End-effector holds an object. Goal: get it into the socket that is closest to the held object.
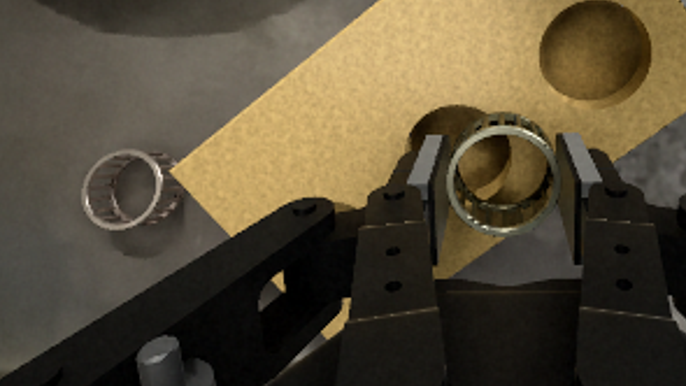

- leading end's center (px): [502, 161]
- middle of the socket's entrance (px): [457, 156]
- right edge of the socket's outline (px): [511, 161]
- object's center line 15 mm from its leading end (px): [503, 179]
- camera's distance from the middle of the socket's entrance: 16.7 cm
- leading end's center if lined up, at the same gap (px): [457, 158]
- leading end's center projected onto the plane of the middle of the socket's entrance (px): [502, 159]
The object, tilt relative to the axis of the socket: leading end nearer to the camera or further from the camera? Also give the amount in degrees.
further, 3 degrees
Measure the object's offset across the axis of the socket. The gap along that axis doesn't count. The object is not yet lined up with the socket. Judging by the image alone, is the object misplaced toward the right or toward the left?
Toward the right
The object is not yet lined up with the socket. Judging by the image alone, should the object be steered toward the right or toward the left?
Toward the left
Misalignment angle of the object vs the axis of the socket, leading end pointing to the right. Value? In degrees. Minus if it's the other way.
0
